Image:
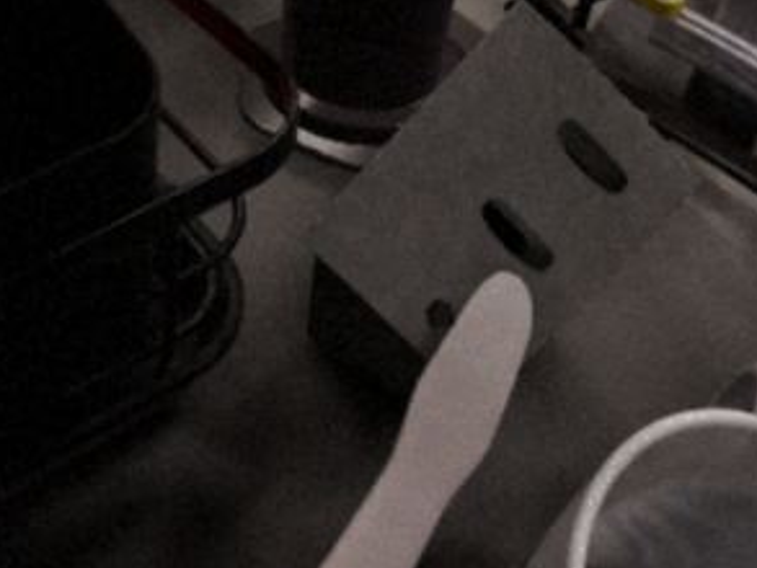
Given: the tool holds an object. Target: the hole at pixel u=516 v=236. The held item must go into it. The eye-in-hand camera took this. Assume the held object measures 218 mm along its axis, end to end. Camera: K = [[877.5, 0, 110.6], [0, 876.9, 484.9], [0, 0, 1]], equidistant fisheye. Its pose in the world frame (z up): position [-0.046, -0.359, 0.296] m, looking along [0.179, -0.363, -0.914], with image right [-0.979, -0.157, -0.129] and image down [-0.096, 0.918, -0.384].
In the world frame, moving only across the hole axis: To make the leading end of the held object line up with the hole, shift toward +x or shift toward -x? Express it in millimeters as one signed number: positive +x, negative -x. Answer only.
0.2

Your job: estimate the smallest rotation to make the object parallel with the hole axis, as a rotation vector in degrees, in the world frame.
[14, -12, 10]

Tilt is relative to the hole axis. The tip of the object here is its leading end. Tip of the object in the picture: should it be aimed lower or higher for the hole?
lower

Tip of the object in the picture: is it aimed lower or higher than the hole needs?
higher

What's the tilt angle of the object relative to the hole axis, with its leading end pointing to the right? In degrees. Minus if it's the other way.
15.7

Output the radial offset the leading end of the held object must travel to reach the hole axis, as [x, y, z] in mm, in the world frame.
[0.2, -6.6, 6.3]

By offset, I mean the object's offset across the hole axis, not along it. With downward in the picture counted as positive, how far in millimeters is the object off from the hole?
+9.1 mm

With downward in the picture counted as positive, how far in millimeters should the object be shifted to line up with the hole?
-9.1 mm

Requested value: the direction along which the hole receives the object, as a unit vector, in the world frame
[-0.10, -0.69, -0.72]
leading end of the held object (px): (518, 282)
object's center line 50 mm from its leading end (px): (471, 382)
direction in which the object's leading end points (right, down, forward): [0.54, -0.51, 0.67]
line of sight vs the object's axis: 21.1°
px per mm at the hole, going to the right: 4.5

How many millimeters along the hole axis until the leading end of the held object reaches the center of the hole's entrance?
Can't tell exactly when looking along the axis: probably 0 to 21 mm. A side view would settle it.
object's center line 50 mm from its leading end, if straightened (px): (564, 322)
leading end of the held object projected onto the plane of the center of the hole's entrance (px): (513, 277)
